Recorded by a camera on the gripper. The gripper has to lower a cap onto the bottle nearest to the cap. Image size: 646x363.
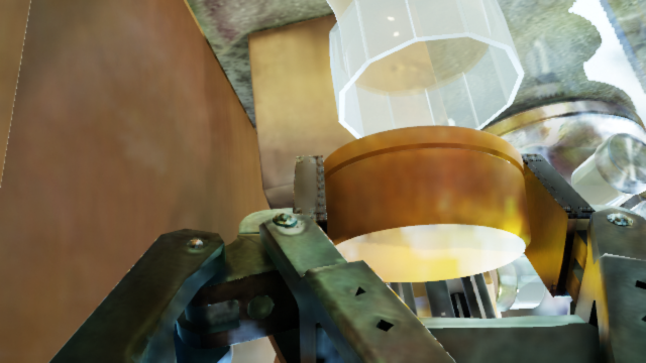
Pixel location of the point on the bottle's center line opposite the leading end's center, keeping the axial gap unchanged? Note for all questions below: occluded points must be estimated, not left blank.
(439, 139)
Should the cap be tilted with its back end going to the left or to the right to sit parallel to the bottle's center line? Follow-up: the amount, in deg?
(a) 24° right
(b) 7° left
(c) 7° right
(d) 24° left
c
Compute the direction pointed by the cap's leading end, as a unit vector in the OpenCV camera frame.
[-0.01, -0.91, 0.42]
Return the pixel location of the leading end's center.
(417, 172)
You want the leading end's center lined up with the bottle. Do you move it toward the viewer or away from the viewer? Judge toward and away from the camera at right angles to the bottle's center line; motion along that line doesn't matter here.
Toward
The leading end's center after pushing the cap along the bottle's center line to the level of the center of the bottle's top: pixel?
(408, 134)
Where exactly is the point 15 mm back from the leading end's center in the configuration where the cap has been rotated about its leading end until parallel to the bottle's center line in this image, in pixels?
(428, 222)
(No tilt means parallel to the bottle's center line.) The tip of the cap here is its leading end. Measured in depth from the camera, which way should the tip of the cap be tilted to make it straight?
Away from the camera
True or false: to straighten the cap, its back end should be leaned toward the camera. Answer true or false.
true
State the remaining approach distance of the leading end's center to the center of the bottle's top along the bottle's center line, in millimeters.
12.5 mm
